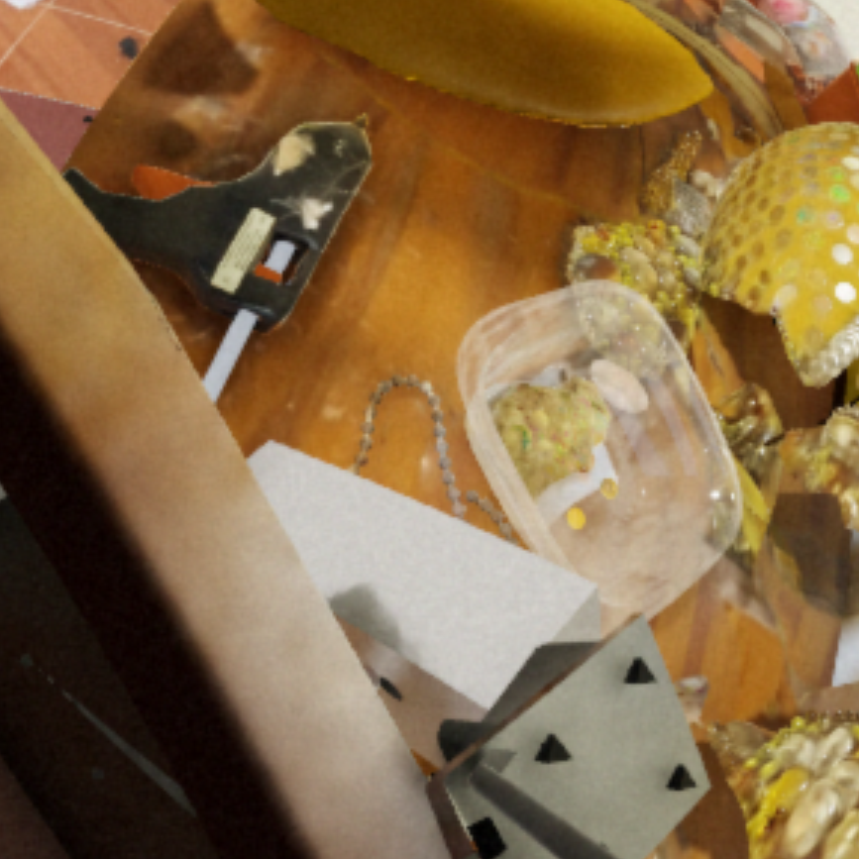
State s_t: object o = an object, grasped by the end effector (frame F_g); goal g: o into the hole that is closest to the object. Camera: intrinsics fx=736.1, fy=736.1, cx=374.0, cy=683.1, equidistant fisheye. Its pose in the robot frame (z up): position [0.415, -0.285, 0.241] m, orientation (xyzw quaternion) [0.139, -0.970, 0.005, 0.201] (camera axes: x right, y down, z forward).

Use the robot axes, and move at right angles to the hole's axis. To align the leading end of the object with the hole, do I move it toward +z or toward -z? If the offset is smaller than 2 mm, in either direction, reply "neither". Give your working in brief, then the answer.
Move to the right ≈ 5.5 mm, along [-0.82, 0.48, 0.32]
Move further from the camera ≈ 1.1 mm, along [-0.27, 0.16, -0.95]
z: 5.5 × 0.32 + 1.1 × -0.95 = 0.7 mm
=> neither
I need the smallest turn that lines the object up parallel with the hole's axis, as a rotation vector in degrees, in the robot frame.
[-9, 5, 12]
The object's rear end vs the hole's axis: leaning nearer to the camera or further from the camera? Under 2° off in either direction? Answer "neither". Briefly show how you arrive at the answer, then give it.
If it were straight, the object would be seen about 75° from end-on
It's seen about 62° from end-on
Its rear end leans 75 - 62 = 13° nearer to the camera, so its leading end points further from the camera
=> Nearer
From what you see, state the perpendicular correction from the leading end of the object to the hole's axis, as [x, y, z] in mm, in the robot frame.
[-4.8, 2.8, 0.7]
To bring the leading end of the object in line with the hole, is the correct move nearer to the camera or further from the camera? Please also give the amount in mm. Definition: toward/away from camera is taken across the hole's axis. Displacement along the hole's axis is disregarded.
Can't tell exactly from this view: probably between 2.0 mm nearer and 11.0 mm further. I'd look again from closer, or from another side.
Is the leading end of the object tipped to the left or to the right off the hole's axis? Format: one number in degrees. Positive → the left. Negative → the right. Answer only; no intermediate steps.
-8
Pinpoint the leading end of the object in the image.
[370, 675]
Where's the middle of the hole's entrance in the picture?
[389, 687]
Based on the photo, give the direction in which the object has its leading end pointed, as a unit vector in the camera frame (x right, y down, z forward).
[0.71, -0.53, 0.46]
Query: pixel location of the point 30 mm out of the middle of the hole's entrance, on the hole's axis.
[307, 772]
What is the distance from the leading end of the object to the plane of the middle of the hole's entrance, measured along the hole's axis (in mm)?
1.3
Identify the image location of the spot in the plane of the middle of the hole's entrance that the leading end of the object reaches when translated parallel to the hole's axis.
[374, 671]
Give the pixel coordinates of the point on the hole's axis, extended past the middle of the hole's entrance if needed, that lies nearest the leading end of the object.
[385, 691]
